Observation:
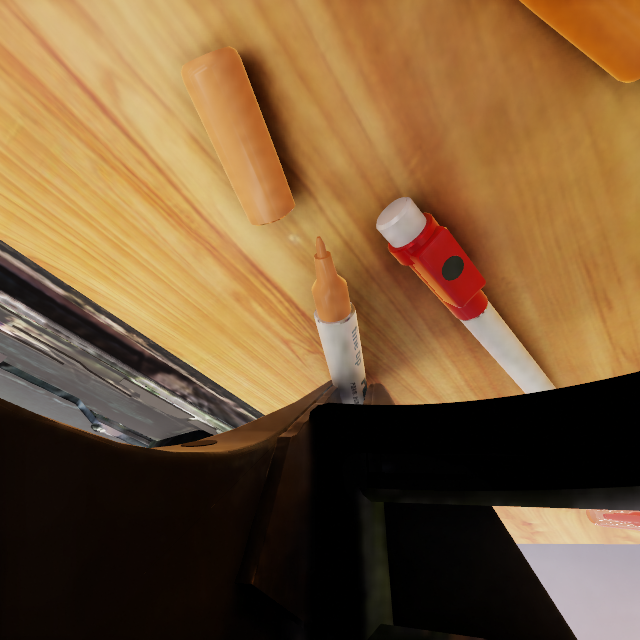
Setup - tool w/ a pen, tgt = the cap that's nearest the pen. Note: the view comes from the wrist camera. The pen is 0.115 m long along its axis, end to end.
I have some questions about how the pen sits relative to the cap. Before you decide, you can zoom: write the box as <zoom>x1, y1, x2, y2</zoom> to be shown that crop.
<zoom>230, 170, 420, 360</zoom>
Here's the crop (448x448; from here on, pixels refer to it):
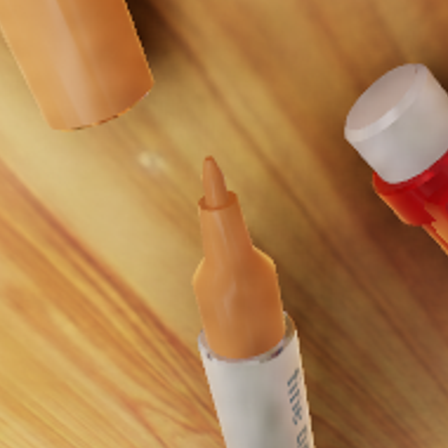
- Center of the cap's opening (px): (100, 103)
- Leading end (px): (208, 158)
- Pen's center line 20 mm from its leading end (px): (240, 306)
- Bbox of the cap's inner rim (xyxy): [54, 79, 146, 129]
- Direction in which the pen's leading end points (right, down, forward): [-0.19, -0.74, -0.65]
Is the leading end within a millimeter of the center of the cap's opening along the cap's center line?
No
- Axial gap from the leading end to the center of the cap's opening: 6.7 mm
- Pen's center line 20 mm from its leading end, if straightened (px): (256, 301)
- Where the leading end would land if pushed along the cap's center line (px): (188, 98)
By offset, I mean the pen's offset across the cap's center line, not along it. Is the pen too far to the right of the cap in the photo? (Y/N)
Y
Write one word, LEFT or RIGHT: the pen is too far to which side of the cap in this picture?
RIGHT
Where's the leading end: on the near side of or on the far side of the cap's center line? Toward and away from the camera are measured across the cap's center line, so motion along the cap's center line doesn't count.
Near side
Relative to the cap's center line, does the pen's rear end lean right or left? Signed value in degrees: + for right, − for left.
-6
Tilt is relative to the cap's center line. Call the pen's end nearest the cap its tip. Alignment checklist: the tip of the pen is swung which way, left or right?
right
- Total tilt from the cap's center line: 6°
